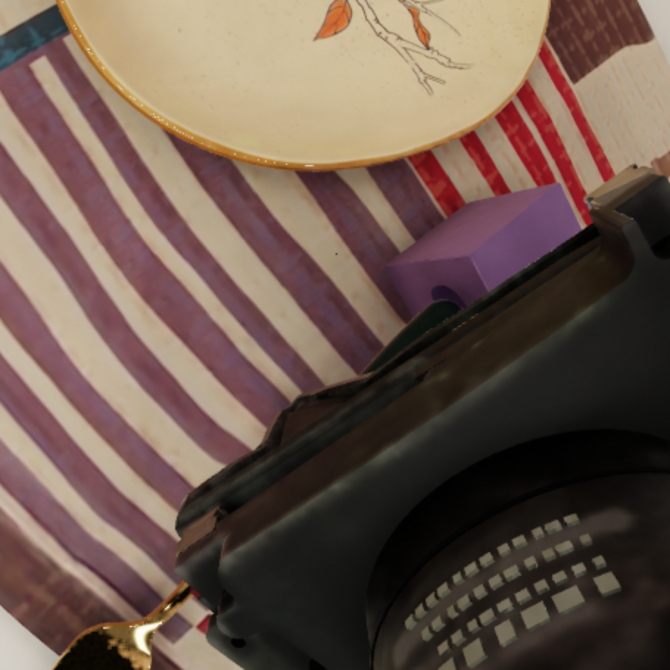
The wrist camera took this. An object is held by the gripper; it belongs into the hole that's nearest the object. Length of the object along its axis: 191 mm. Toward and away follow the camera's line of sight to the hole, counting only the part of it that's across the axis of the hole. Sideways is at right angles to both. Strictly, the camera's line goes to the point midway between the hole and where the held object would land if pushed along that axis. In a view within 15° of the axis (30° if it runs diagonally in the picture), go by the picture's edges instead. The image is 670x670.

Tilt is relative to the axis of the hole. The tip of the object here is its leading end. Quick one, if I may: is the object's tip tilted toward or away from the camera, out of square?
Toward
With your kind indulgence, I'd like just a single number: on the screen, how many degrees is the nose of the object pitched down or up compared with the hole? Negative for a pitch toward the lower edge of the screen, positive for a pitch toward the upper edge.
+5°
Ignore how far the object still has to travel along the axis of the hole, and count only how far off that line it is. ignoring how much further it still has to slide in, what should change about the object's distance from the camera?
make it farther
